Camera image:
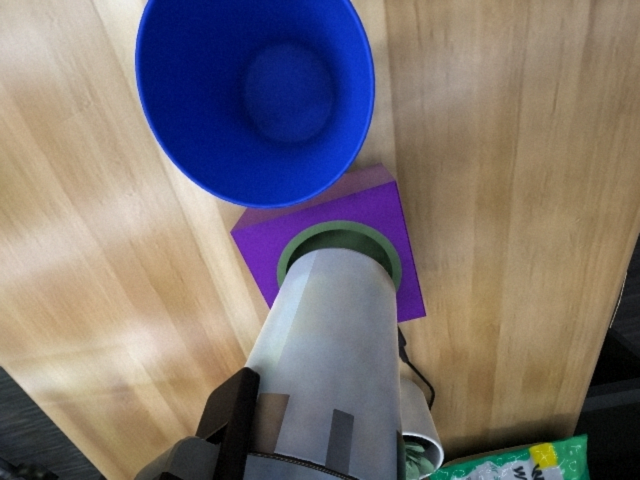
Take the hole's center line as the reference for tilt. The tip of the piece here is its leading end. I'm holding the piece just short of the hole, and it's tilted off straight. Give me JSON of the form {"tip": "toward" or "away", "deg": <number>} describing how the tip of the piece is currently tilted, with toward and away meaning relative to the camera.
{"tip": "toward", "deg": 9.8}

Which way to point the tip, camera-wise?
Away from the camera.

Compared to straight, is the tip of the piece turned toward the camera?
Yes

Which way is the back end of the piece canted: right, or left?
It's canted left.

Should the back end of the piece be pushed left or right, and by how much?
Right, 11.3°

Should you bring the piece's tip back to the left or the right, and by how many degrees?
The left, 11.3°
